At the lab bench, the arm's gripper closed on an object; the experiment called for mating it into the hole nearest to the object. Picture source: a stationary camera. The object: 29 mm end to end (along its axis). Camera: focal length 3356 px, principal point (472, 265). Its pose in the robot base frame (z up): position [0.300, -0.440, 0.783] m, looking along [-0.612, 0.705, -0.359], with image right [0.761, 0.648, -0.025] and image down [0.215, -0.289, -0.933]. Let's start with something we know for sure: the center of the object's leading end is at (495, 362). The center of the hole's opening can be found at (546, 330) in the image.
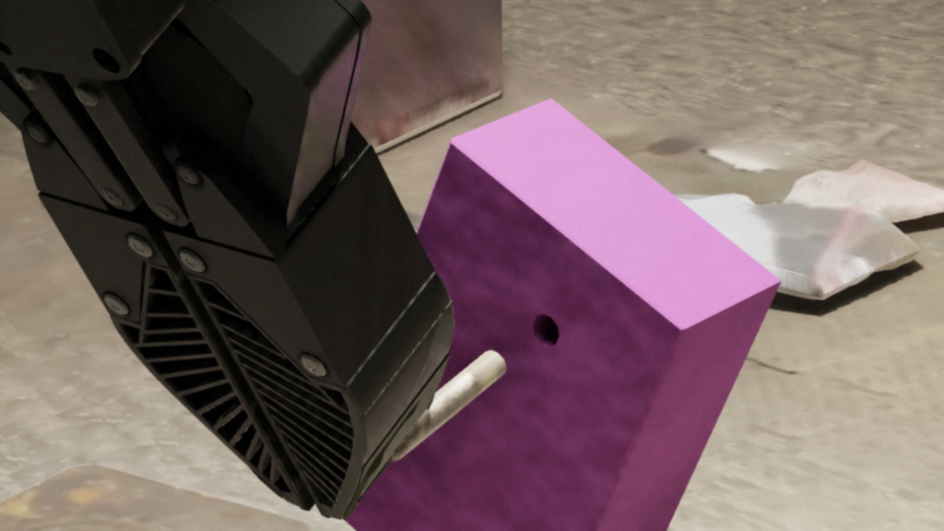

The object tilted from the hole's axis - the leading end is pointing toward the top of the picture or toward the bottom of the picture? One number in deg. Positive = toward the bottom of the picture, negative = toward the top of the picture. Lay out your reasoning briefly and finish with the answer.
Leading end at (495, 362)
20 mm back along its center line: (422, 421)
If it were straight, that would be at (418, 399)
The difference has a component of 21.4 px toward the bottom of the picture
At about 5.98 px/mm, that's 21.4 / 5.98 = 3.6 mm
Its back end leans asin(3.6 / 20) = 10° that way, so its leading end points toward the top of the picture
Answer: -10
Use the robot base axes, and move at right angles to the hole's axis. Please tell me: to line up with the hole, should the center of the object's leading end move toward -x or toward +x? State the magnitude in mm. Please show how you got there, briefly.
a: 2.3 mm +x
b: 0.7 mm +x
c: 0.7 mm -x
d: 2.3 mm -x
Move toward the bottom of the picture ≈ -1.2 mm, along [0.54, 0.00, -0.84]
Move further from the camera ≈ 2.0 mm, along [-0.84, 0.00, -0.54]
x: -1.2 × 0.54 + 2.0 × -0.84 = -2.3 mm
Answer: d
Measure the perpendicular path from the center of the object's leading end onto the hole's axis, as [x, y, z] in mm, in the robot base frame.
[-2.4, 0.0, -0.1]
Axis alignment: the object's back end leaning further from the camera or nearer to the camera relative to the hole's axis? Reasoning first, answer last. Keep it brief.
If it were straight, the object would be seen about 46° from end-on
It's seen about 52° from end-on
Its back end leans 52 - 46 = 6° further from the camera, so its leading end points nearer to the camera
Answer: further
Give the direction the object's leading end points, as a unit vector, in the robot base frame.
[-0.02, 0.98, 0.20]
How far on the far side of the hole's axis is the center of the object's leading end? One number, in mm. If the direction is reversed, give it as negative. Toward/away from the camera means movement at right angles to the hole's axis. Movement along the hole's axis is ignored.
-2.0
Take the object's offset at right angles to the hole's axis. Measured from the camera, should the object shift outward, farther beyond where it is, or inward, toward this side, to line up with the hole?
Outward
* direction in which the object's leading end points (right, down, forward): [0.61, -0.47, 0.63]
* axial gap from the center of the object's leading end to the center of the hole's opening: 16.6 mm
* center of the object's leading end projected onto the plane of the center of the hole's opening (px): (556, 333)
